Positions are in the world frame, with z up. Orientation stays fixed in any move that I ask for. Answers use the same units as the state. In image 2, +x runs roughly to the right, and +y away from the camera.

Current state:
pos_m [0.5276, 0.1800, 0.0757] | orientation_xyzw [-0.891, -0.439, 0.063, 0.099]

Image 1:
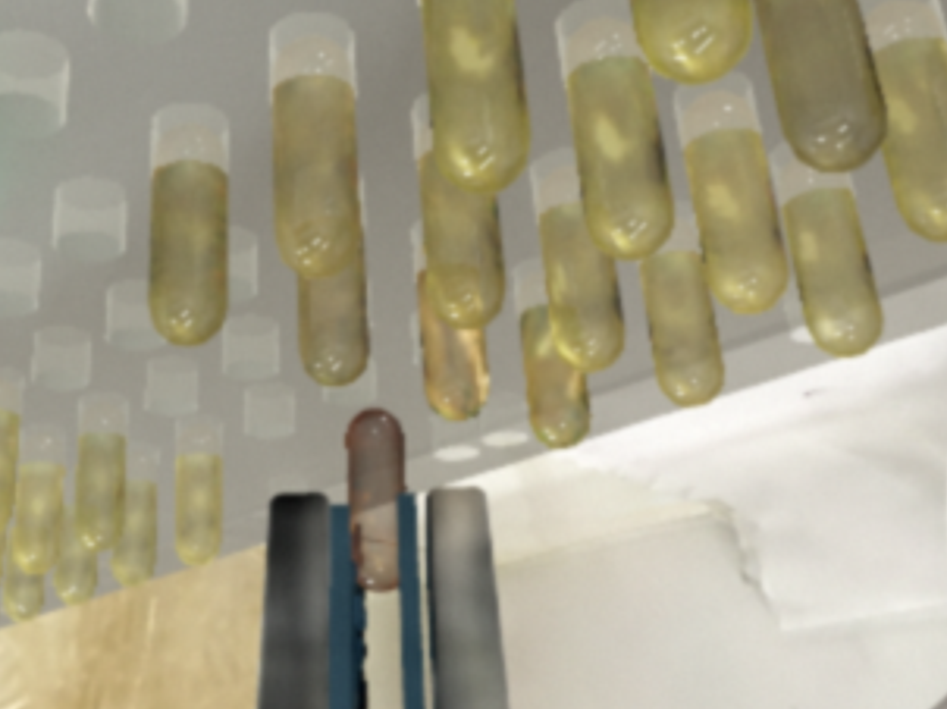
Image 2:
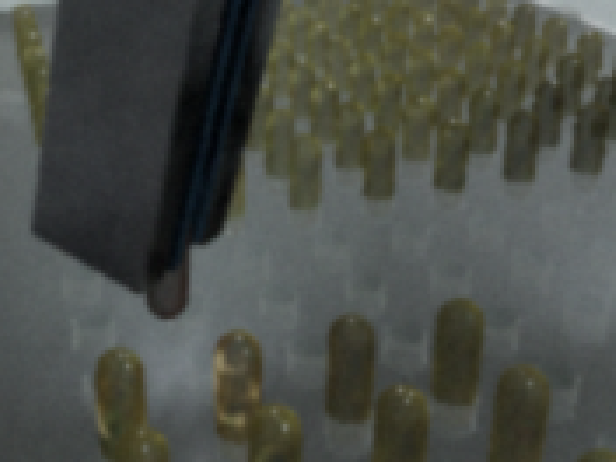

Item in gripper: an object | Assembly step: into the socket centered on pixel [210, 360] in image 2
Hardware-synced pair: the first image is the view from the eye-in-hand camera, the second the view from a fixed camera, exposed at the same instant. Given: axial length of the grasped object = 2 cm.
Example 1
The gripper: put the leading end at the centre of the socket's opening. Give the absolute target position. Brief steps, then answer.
Now at [0.5276, 0.1800, 0.0757]
Move by [0.0061, -0.0011, -0.0075]
x: 0.5276 + 0.0061 = 0.5337
y: 0.1800 - 0.0011 = 0.1789
z: 0.0757 - 0.0075 = 0.0682
Answer: [0.5337, 0.1789, 0.0682]

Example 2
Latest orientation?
[-0.891, -0.439, 0.063, 0.099]
